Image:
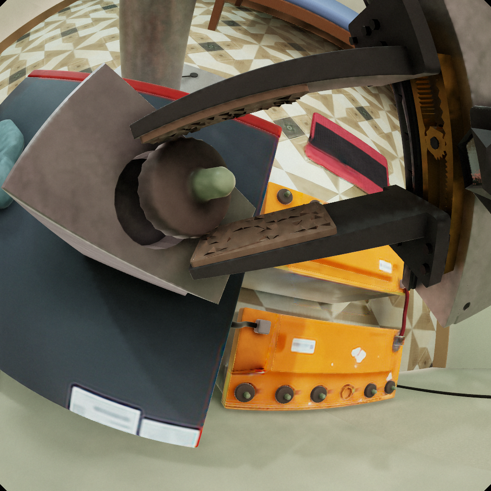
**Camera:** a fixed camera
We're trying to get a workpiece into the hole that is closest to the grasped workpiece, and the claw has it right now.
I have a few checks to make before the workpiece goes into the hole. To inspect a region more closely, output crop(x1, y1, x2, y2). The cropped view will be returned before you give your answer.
crop(50, 120, 230, 300)
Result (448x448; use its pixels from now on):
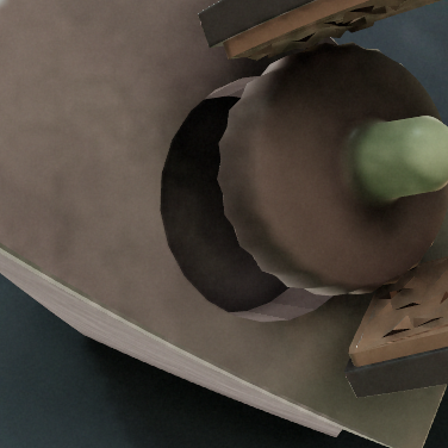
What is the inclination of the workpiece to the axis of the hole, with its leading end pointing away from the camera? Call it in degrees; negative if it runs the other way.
-0.3
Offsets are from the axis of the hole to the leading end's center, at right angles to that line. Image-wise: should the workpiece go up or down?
Down
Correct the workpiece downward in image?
Yes
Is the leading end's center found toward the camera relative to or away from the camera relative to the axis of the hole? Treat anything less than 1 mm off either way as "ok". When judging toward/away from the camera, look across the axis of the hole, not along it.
Away
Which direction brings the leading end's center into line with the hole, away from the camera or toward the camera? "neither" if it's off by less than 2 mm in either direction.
Toward
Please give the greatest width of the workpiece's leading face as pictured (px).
241 px
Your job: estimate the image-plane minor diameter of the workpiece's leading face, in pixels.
199 px
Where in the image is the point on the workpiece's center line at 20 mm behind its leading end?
(418, 155)
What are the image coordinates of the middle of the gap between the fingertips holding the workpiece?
(318, 186)
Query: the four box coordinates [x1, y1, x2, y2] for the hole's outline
[160, 74, 373, 322]
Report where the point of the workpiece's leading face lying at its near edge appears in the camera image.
(215, 189)
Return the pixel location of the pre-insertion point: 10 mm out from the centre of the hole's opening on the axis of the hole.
(313, 192)
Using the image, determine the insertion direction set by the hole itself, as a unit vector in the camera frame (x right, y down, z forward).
[-0.76, -0.09, 0.64]
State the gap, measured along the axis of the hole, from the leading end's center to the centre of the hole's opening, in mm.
4.4 mm
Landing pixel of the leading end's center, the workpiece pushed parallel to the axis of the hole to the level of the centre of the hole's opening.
(309, 174)
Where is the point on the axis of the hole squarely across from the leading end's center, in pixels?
(292, 195)
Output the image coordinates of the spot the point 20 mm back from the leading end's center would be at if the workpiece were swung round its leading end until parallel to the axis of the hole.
(417, 157)
